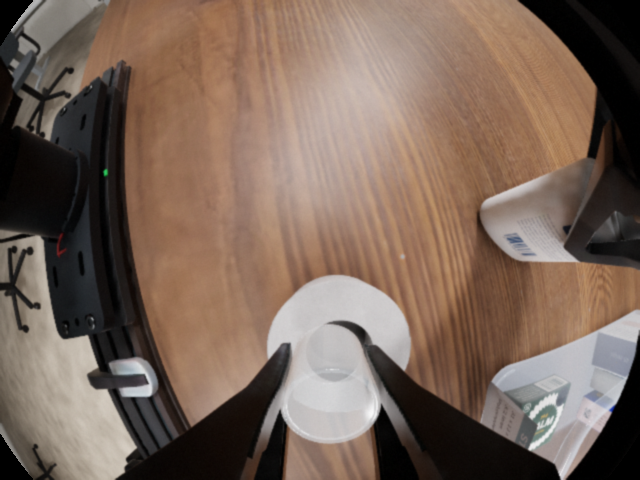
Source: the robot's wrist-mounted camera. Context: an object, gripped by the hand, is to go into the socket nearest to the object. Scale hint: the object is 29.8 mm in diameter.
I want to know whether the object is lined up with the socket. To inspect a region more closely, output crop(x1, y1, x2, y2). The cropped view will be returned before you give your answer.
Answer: crop(250, 280, 400, 430)
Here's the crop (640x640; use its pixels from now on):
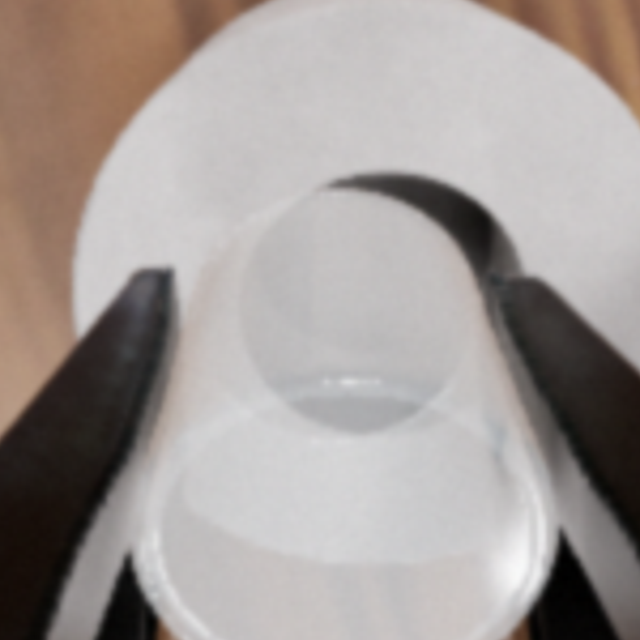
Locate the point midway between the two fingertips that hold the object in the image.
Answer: (335, 323)
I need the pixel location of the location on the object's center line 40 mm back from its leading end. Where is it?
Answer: (344, 542)
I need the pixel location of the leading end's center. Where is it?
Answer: (335, 322)
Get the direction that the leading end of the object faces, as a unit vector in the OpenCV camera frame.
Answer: [0.02, 0.03, 1.00]
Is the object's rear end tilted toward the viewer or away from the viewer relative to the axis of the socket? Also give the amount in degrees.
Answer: away, 3°
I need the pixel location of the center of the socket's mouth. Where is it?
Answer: (383, 309)
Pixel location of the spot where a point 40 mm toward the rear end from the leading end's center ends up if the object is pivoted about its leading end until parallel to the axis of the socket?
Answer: (341, 518)
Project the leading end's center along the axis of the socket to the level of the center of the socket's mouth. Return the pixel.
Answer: (335, 310)
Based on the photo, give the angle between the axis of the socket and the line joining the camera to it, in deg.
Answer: 20°
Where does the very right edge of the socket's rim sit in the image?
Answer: (527, 292)
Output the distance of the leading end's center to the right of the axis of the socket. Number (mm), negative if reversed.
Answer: -5.1
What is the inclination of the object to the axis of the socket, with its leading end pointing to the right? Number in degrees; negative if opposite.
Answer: 0
